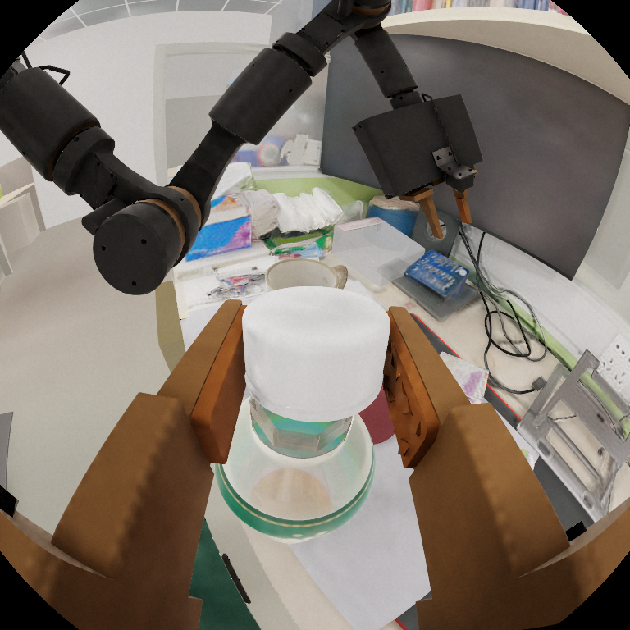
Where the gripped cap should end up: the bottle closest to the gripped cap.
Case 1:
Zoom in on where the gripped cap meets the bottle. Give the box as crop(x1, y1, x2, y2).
crop(230, 260, 430, 460)
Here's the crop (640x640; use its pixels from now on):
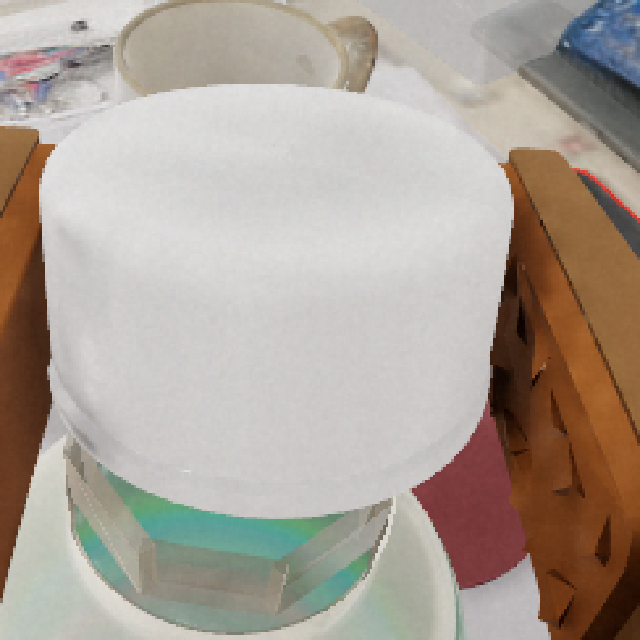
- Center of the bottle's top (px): [235, 422]
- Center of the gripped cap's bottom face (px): [269, 363]
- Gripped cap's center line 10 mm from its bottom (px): [275, 239]
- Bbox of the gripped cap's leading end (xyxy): [50, 255, 484, 523]
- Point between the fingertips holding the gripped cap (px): [271, 219]
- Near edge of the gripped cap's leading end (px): [240, 522]
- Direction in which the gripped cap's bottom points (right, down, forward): [-0.04, 0.91, 0.42]
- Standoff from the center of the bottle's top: 4.4 mm
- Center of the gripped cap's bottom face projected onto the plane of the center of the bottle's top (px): [263, 399]
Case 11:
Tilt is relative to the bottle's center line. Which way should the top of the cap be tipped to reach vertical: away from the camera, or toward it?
toward
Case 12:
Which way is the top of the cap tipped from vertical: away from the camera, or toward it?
away
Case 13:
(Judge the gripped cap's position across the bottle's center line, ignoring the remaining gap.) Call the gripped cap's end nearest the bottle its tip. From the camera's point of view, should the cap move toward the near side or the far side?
Toward the near side.
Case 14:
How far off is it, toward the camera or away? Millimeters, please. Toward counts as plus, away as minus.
-2.4 mm
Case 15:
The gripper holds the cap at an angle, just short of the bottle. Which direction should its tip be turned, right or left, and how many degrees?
Left, 5.1 degrees
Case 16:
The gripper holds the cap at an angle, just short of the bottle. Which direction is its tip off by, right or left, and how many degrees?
Right, 5.1 degrees
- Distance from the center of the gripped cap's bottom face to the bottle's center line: 3.0 mm
